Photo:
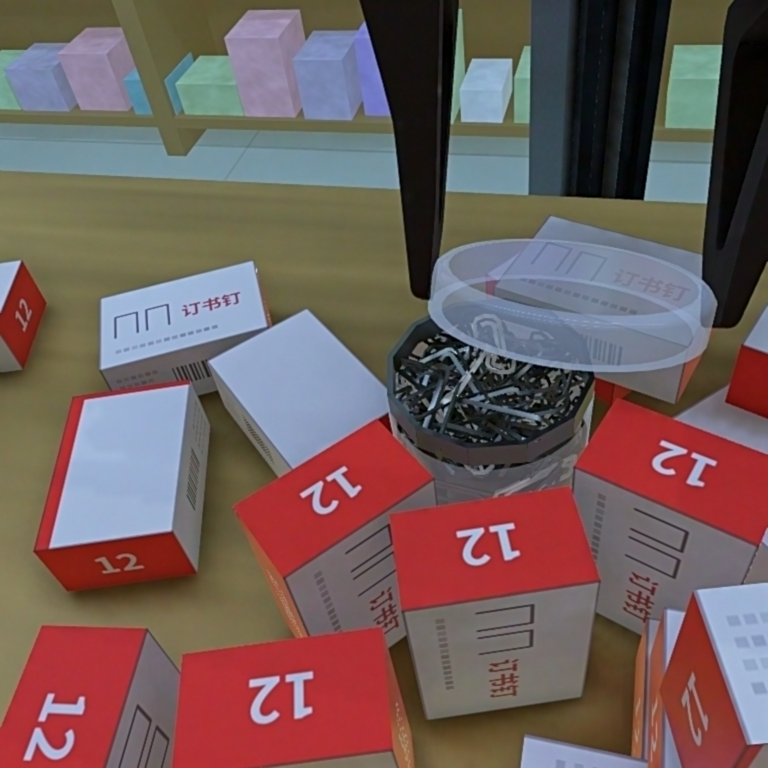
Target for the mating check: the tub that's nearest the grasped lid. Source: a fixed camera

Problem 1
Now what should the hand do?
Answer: Tilt the grasped lid's top 7° left and 23° to the near side, pivoting on its bottom. Shift the grasped lid 16.4 mm left and 8.8 mm to the far side. Then push it straight on.

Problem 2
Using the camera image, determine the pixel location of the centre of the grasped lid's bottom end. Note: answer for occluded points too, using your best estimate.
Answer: (564, 315)

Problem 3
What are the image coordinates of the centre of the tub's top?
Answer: (487, 366)

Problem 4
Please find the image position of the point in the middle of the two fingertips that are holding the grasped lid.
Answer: (567, 314)

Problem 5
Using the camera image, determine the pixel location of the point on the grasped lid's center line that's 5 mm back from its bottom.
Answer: (567, 292)

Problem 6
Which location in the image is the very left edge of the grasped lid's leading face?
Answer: (428, 302)

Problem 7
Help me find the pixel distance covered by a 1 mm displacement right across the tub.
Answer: 4.3

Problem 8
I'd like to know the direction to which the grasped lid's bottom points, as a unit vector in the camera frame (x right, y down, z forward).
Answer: [-0.05, 0.91, 0.42]

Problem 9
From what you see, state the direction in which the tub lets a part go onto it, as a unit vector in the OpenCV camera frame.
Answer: [0.12, 0.68, 0.73]

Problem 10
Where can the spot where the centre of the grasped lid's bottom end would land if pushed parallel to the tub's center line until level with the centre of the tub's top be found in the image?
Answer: (559, 395)

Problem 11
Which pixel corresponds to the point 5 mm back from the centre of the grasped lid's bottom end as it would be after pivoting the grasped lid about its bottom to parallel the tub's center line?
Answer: (565, 297)
